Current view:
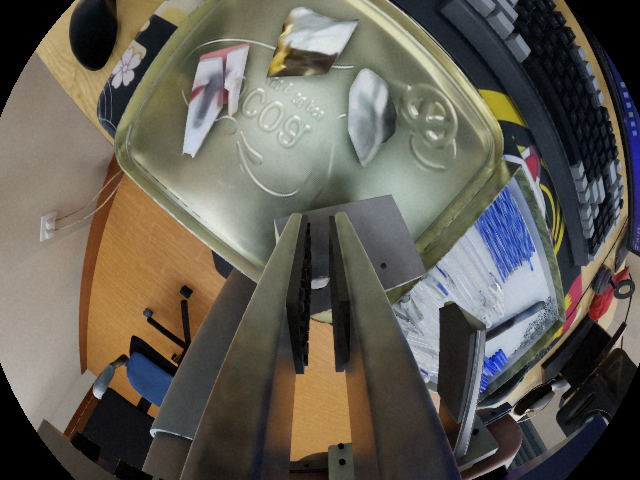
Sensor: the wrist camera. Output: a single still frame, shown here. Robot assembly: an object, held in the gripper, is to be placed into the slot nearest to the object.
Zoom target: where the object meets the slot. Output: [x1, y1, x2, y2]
[270, 240, 370, 340]
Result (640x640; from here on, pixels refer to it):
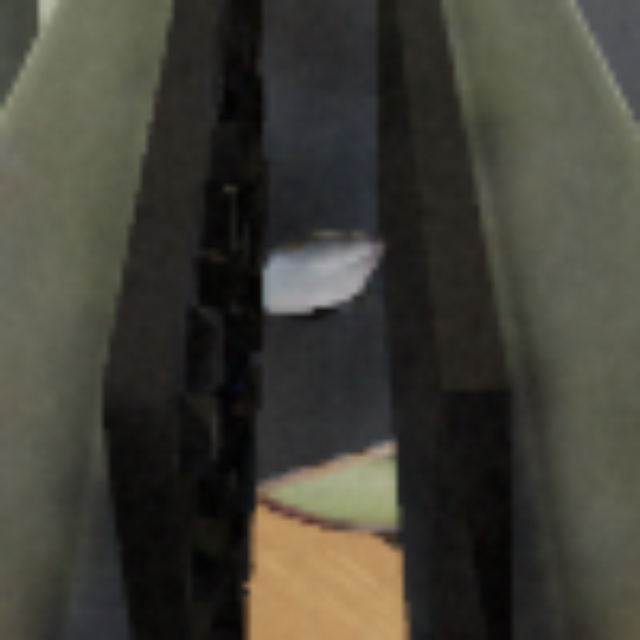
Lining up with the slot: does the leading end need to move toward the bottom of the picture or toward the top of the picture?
up
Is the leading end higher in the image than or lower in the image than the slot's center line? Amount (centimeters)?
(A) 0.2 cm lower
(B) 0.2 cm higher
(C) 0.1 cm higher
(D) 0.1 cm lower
D
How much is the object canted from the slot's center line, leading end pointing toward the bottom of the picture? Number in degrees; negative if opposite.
0
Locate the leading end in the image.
(299, 299)
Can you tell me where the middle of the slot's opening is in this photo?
(314, 295)
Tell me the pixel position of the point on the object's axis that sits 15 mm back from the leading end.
(327, 251)
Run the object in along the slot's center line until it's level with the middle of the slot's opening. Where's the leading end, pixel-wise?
(292, 309)
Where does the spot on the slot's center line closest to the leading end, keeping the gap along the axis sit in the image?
(321, 285)
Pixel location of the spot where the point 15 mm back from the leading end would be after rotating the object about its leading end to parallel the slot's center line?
(332, 251)
